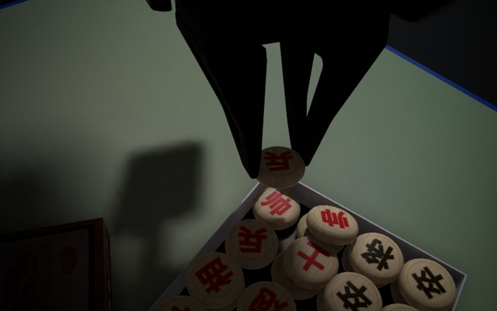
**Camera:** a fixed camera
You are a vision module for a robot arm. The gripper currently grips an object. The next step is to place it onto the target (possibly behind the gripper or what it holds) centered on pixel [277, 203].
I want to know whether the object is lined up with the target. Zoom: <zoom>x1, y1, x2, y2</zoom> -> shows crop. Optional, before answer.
<zoom>220, 120, 330, 230</zoom>
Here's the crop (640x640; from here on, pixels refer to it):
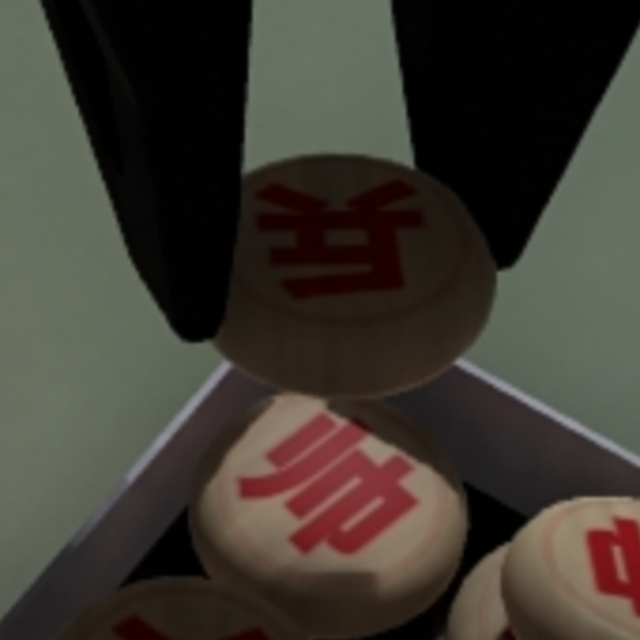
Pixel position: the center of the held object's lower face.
[336, 307]
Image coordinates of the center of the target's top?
[332, 487]
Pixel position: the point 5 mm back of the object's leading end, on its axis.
[339, 264]
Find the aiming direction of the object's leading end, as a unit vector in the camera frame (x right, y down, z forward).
[0.00, 0.76, 0.65]
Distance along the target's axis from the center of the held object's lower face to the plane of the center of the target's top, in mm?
26.9 mm
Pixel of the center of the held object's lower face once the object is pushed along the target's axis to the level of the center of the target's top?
[306, 483]
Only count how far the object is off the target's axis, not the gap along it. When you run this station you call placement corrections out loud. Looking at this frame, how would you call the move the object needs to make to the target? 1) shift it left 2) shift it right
2
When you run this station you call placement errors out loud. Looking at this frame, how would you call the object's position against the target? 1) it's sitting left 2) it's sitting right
1
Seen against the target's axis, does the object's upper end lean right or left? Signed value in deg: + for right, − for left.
-5
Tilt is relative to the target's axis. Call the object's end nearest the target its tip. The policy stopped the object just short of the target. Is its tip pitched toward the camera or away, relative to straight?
Its tip is pitched toward the camera.
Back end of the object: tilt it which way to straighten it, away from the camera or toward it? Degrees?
Toward the camera, 8°
